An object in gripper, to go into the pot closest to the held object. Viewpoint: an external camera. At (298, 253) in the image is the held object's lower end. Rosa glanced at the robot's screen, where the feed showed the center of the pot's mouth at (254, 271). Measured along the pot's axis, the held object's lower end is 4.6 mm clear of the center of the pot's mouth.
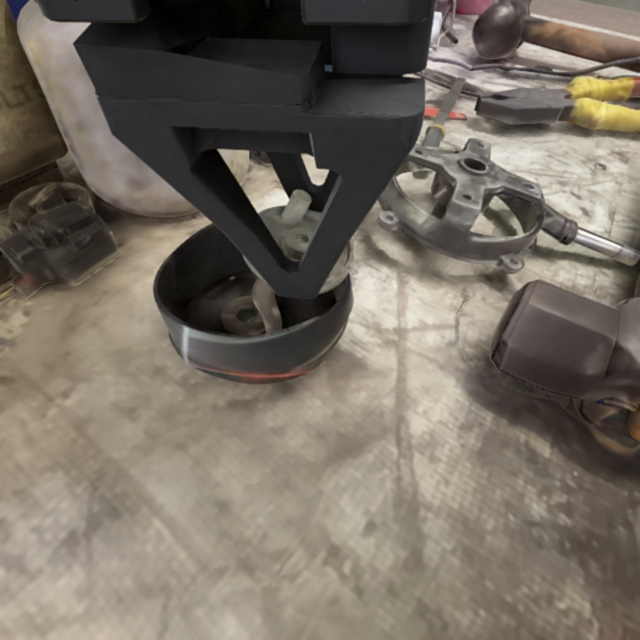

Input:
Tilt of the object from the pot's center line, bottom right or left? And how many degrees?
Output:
9 deg left
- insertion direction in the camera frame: [-0.04, 0.65, 0.76]
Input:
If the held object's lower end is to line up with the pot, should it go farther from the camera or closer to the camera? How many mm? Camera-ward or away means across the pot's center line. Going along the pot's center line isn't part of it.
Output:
4.6 mm closer
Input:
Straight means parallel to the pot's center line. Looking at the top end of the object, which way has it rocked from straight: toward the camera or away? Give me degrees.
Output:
Toward the camera, 4°
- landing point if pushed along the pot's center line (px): (298, 262)
